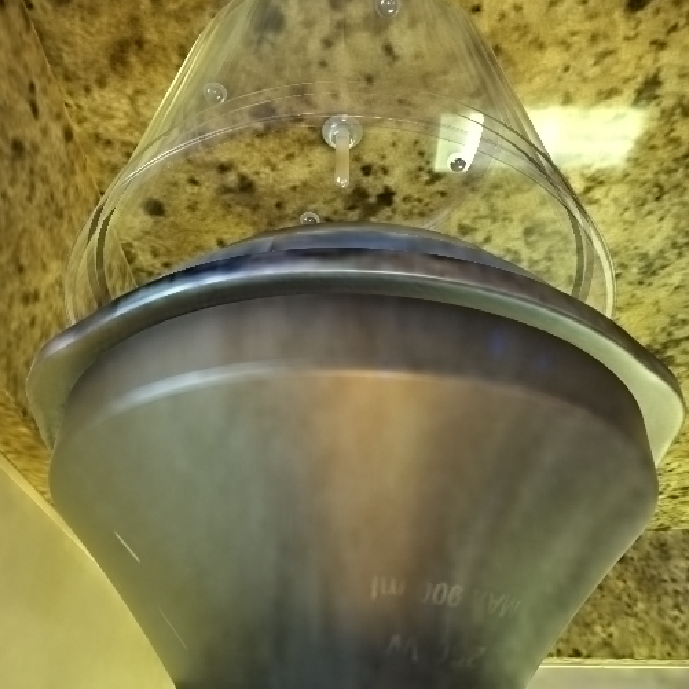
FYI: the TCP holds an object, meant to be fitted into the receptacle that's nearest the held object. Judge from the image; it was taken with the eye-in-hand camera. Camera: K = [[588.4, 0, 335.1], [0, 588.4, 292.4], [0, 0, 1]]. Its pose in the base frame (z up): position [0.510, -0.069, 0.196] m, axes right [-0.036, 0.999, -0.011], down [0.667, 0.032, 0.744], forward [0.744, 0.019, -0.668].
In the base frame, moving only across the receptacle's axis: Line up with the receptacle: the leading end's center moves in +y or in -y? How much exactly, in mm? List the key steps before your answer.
Move right ≈ -3.2 mm, along [-0.05, 1.00, 0.00]
Move away from the camera ≈ -6.2 mm, along [1.00, 0.05, 0.00]
y: -3.2 × 1.0 + -6.2 × 0.05 = -3.5 mm
Answer: -y, 3.5 mm
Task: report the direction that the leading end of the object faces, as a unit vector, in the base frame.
[-0.01, 0.02, -1.00]
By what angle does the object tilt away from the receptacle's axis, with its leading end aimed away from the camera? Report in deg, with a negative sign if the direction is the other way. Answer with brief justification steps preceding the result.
If it were straight, the object would be seen about 55° from end-on
It's seen about 56° from end-on
Its back end leans 56 - 55 = 1° away from the camera, so its leading end points towards the camera
Answer: -1
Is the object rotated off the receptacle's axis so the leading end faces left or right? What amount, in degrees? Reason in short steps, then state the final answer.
Leading end at (351, 368)
50 mm back along its center line: (348, 569)
If it were straight, that would be at (353, 568)
The difference has a component of 4.6 px left
At about 4.81 px/mm, that's 4.6 / 4.81 = 1.0 mm
Its back end leans asin(1.0 / 50) = 1° that way, so its leading end points right
Answer: Right, 1°
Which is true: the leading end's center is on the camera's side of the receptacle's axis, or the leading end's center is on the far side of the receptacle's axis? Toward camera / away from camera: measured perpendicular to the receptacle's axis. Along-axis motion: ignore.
Far side
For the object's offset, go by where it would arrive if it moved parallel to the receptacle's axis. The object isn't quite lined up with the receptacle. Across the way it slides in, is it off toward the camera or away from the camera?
away
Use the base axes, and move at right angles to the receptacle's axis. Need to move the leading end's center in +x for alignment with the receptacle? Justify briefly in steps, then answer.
Move right ≈ -3.2 mm, along [-0.05, 1.00, 0.00]
Move away from the camera ≈ -6.2 mm, along [1.00, 0.05, 0.00]
x: -3.2 × -0.05 + -6.2 × 1.0 = -6.0 mm
Answer: No
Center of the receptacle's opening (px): (339, 347)
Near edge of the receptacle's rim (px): (336, 124)
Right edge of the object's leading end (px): (553, 372)
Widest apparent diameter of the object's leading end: 408 px
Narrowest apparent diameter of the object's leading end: 241 px
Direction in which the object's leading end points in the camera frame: [0.03, -0.75, 0.66]
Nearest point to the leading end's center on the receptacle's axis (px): (338, 354)
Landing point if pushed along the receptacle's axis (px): (351, 361)
